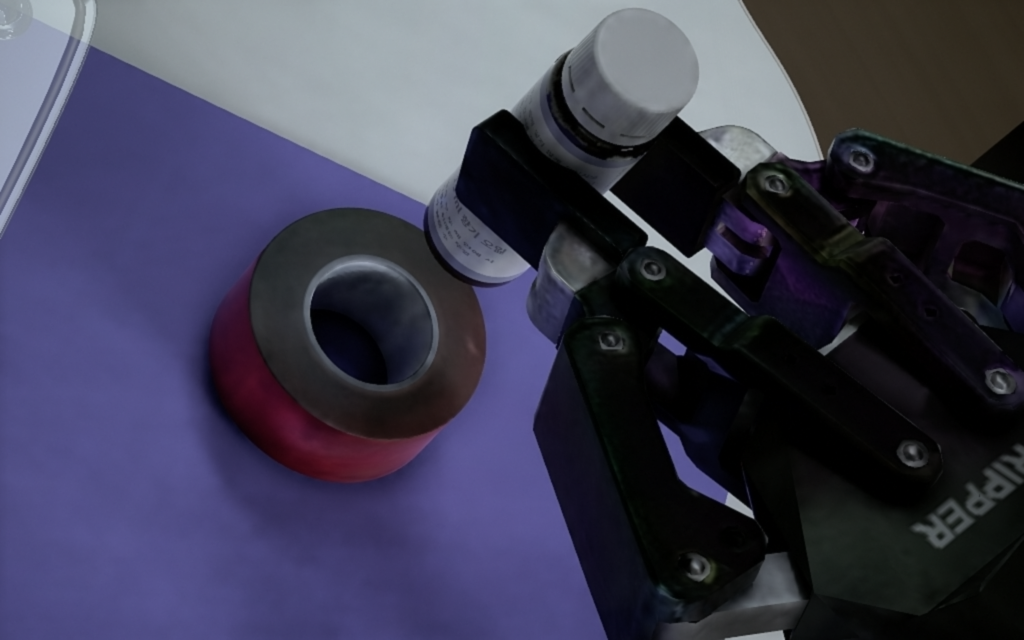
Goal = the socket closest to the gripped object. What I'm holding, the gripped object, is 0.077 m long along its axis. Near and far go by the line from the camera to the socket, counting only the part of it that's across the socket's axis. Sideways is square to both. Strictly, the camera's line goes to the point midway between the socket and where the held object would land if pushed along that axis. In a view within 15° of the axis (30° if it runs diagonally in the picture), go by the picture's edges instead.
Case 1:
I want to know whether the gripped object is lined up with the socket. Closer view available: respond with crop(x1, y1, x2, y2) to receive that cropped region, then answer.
crop(160, 0, 740, 580)
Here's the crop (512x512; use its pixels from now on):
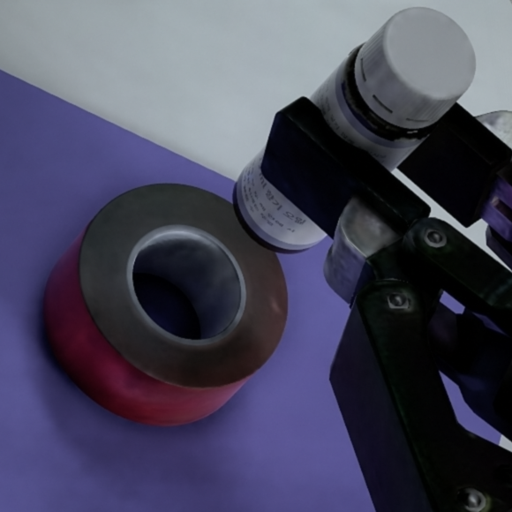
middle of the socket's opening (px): (187,284)
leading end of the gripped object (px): (278,208)
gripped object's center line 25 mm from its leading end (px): (324,160)
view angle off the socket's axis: 33°
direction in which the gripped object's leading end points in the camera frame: [-0.41, 0.39, 0.83]
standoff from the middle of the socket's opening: 33.1 mm
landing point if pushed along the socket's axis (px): (221,267)

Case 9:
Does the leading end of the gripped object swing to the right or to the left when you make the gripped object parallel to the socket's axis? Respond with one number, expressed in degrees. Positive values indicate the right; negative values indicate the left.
0

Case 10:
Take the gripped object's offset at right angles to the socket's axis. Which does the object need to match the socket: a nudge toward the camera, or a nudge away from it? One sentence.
It needs a nudge toward the camera.

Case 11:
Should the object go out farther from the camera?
No

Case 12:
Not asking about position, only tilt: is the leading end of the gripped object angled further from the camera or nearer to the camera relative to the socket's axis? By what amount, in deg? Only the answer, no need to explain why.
0°

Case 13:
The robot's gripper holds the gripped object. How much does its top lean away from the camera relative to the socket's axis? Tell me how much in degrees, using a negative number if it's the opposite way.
0
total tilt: 0°
